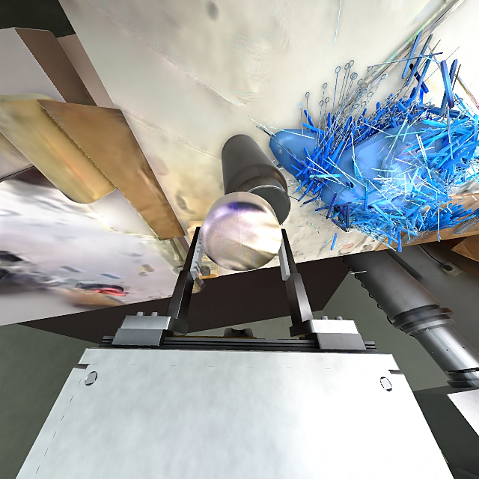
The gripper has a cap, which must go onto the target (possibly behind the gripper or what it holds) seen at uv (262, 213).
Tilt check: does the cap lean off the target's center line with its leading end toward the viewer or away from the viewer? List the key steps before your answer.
Leading end at [241, 227]
20 mm back along its center line: [240, 238]
If it were straight, that would be at [243, 241]
The difference has a component of 3.3 px toward the viewer
At about 0.82 px/mm, that's 3.3 / 0.82 = 4.0 mm
Its back end leans asin(4.0 / 20) = 12° that way, so its leading end points away from the viewer
Answer: away
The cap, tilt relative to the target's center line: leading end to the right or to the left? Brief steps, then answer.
Leading end at [241, 227]
20 mm back along its center line: [240, 238]
If it were straight, that would be at [243, 241]
The difference has a component of 2.0 px to the left
At about 1.14 px/mm, that's 2.0 / 1.14 = 1.8 mm
Its back end leans asin(1.8 / 20) = 5° that way, so its leading end points to the right
Answer: right
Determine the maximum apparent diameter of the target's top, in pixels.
60 px
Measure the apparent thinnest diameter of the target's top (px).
47 px
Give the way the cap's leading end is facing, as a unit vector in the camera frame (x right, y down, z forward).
[0.03, -0.57, 0.82]
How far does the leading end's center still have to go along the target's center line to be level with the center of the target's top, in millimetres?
13.1 mm
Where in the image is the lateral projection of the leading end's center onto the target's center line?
[265, 220]
